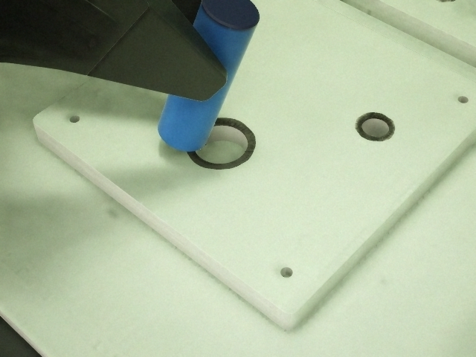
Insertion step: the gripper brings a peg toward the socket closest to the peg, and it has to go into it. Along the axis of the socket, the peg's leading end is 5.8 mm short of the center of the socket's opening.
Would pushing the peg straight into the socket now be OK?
No. Swing the peg's top 19.7° left, pivoting on its lower end. Shift the peg 11.6 mm right. Then slide it straight in.
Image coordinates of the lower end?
(182, 133)
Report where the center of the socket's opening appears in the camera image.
(220, 143)
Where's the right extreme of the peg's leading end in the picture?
(207, 136)
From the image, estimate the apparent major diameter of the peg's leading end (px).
52 px
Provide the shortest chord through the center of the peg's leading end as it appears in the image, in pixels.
36 px
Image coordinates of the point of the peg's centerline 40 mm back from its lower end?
(221, 34)
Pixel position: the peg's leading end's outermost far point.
(181, 114)
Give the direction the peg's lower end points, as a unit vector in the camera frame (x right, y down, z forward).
[-0.31, 0.63, 0.71]
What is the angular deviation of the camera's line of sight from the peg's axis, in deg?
46.1°
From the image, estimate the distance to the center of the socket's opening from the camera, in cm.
24.4 cm
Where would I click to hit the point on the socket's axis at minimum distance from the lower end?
(219, 130)
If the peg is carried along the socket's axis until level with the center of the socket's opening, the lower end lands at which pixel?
(183, 145)
